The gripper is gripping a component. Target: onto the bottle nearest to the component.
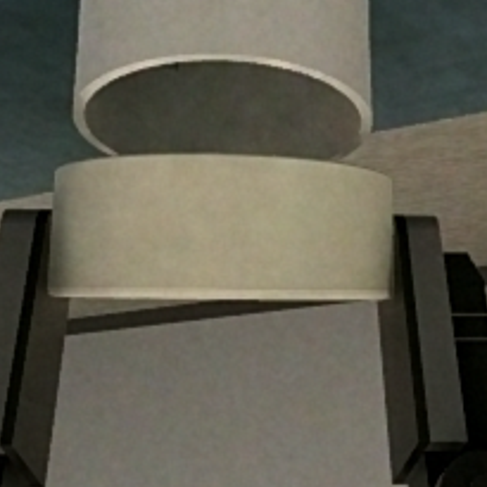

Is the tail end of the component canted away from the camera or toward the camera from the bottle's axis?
Away

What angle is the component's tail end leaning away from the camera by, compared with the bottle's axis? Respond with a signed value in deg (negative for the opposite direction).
+14

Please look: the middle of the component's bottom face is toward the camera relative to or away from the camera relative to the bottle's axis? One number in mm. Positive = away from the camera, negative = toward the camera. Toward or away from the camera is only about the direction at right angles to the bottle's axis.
-0.2

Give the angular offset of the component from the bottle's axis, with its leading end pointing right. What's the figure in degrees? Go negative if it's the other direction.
0

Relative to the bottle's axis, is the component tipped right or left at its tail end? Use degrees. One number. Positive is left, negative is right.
0

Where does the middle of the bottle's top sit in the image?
[225, 127]

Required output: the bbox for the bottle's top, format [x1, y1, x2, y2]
[73, 53, 371, 180]

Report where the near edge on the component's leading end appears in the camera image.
[227, 152]

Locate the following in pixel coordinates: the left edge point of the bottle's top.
[73, 122]

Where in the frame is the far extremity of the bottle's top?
[224, 180]

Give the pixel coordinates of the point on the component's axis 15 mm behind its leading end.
[225, 271]

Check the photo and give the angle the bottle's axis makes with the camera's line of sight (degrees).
66 deg

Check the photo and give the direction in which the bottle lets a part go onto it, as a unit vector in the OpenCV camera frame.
[-0.02, -0.95, 0.30]

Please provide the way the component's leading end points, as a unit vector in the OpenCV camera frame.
[0.01, -1.00, 0.06]

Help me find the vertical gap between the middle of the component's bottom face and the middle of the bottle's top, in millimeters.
9.1 mm

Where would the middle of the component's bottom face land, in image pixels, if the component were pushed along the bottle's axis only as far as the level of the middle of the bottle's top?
[227, 126]

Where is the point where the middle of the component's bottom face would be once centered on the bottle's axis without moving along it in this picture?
[224, 179]

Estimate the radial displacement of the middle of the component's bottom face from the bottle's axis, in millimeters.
0.5 mm
